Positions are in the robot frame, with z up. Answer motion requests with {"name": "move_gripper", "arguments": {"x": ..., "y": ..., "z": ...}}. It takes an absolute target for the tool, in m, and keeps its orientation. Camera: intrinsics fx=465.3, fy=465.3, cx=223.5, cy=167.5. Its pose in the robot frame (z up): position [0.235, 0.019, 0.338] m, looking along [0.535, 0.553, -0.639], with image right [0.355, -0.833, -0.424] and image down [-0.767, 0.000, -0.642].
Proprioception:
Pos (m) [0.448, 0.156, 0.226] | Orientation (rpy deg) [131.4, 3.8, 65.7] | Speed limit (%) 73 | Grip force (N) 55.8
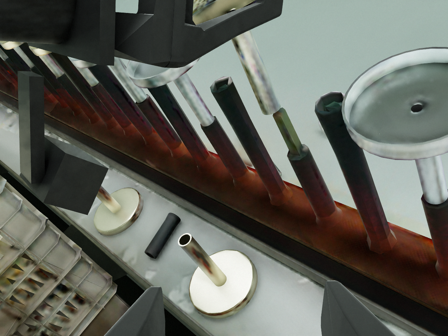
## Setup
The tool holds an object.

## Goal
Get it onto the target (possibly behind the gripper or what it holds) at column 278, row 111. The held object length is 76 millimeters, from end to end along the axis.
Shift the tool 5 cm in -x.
{"name": "move_gripper", "arguments": {"x": 0.398, "y": 0.156, "z": 0.226}}
